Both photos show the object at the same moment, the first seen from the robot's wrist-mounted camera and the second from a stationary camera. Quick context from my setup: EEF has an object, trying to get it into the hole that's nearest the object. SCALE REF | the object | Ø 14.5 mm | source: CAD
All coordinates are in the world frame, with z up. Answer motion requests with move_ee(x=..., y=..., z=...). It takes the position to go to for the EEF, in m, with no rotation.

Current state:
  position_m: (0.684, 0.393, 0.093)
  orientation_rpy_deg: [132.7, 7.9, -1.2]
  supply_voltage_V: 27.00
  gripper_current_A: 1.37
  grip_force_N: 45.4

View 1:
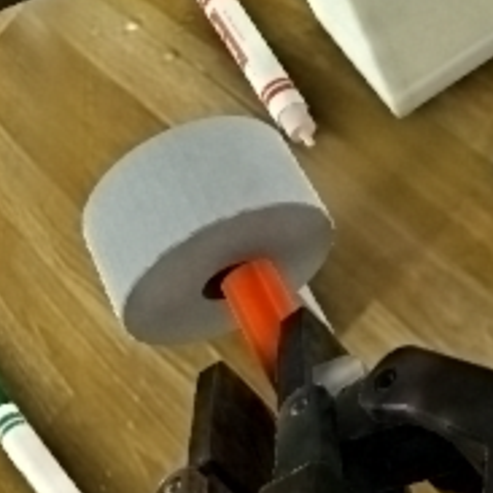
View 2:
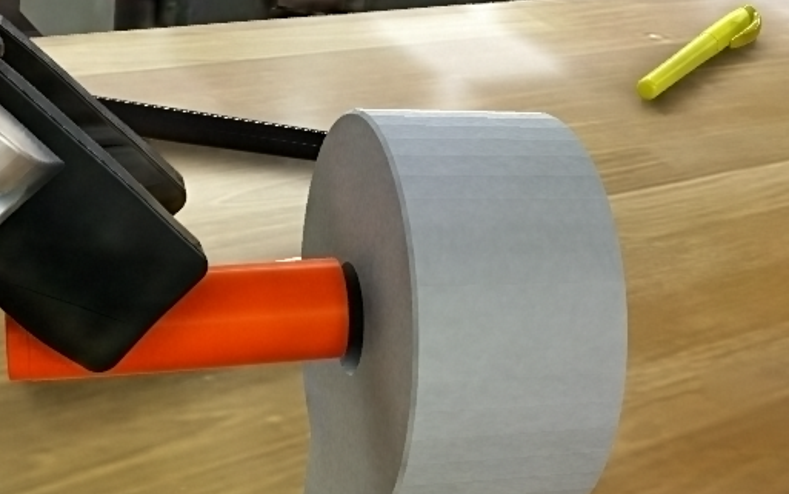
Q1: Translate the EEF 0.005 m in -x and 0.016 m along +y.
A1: move_ee(x=0.679, y=0.409, z=0.093)
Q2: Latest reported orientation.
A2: [132.7, 7.9, -1.2]
